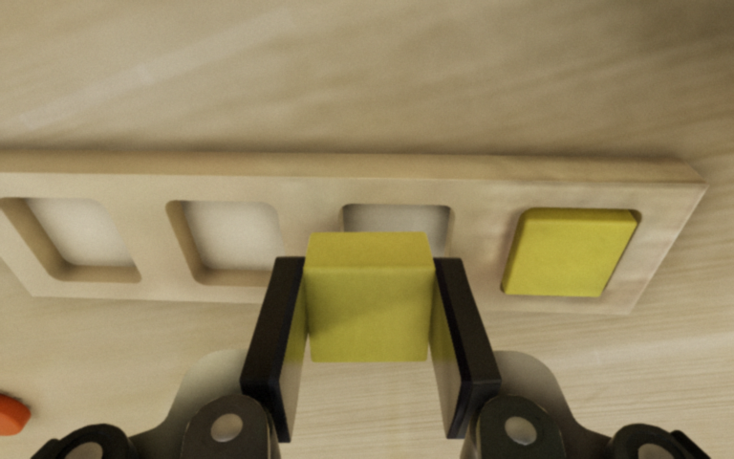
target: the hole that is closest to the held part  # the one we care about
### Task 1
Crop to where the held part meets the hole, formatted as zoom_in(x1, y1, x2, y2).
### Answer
zoom_in(180, 110, 510, 440)
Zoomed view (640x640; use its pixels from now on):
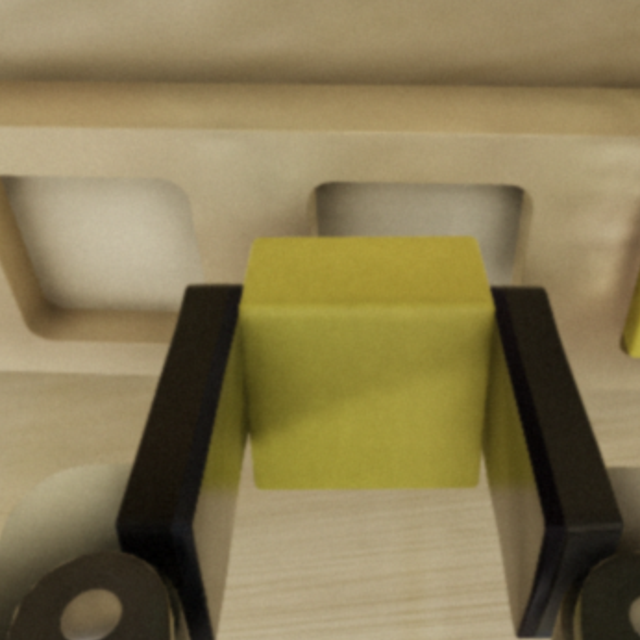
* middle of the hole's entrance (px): [416, 275]
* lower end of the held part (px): [365, 324]
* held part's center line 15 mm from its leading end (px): [366, 393]
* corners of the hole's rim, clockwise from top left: [304, 181], [536, 185], [511, 355], [318, 349]
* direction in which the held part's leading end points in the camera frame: [-0.01, -0.49, 0.87]
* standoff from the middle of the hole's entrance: 13.5 mm
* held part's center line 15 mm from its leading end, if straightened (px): [359, 408]
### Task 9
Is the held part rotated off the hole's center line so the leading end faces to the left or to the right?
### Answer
left
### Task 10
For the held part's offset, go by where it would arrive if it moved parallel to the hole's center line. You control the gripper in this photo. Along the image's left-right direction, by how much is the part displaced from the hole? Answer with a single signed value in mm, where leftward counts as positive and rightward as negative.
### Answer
+7.5 mm
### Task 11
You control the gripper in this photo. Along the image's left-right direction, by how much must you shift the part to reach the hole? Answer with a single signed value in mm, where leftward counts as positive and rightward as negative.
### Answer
-7.5 mm
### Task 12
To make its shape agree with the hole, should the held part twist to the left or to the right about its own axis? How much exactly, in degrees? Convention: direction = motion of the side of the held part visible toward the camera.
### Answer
left, 1 degree
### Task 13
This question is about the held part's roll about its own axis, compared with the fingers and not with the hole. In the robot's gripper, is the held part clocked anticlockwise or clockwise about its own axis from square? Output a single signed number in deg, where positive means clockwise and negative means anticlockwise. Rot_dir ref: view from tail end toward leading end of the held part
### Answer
-1
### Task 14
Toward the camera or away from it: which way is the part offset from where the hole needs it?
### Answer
Toward
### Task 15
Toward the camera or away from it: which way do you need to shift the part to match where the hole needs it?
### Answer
Away
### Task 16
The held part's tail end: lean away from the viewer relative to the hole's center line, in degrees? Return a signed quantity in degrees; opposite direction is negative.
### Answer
-10
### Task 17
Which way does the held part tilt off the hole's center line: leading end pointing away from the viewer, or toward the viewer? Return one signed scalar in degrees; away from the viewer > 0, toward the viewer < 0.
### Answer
10
